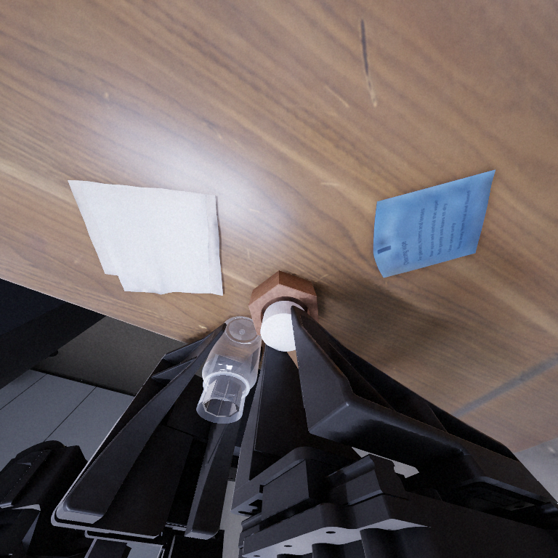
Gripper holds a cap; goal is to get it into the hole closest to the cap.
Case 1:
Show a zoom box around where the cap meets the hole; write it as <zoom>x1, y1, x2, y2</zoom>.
<zoom>240, 260, 340, 360</zoom>
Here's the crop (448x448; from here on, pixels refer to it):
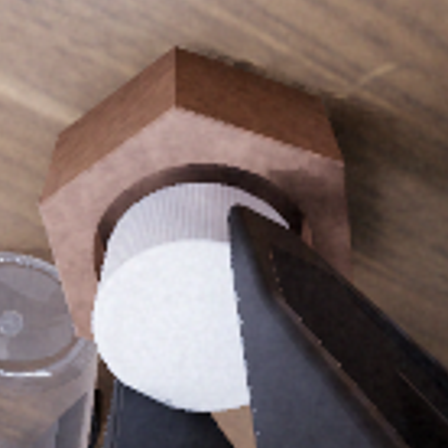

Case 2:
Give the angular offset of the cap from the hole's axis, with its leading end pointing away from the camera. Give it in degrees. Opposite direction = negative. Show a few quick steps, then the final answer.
If it were straight, the cap would be seen about 40° from end-on
It's seen about 38° from end-on
Its back end leans 40 - 38 = 2° towards the camera, so its leading end points away from the camera
Answer: +2

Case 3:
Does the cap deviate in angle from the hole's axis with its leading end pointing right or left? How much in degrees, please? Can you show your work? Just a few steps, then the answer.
Leading end at [202, 265]
10 mm back along its center line: [201, 301]
If it were straight, that would be at [204, 302]
The difference has a component of 3.2 px left
At about 5.58 px/mm, that's 3.2 / 5.58 = 0.6 mm
Its back end leans asin(0.6 / 10) = 3° that way, so its leading end points right
Answer: right, 3 deg
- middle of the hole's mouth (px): [202, 257]
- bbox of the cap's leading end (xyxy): [106, 182, 299, 340]
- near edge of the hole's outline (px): [197, 163]
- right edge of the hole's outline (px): [312, 252]
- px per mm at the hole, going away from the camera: 4.1
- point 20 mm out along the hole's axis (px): [205, 333]
